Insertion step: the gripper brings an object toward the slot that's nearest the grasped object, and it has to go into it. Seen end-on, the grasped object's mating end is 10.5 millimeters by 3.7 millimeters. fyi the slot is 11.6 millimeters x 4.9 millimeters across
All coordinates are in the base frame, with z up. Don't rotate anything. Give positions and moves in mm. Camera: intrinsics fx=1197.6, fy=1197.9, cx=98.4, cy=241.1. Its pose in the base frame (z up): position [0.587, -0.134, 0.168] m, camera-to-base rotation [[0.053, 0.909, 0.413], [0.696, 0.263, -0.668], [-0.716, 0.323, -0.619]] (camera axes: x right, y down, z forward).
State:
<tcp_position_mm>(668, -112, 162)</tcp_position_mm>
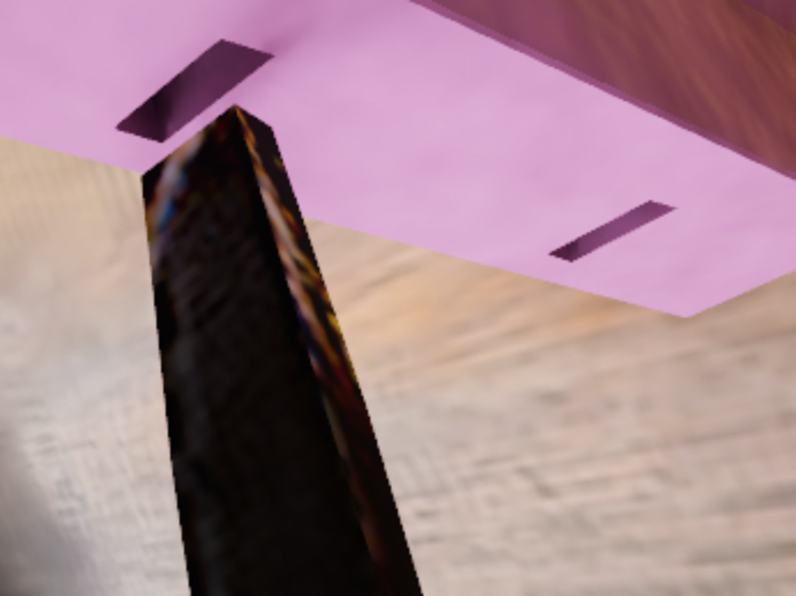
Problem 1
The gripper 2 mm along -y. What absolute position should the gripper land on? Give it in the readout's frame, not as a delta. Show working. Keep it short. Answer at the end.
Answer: Now at (668, -112, 162)
Move by (0, -2, 0)
x: 668 + 0 = 668
y: -112 - 2 = -114
z: 162 + 0 = 162
Answer: (668, -114, 162)
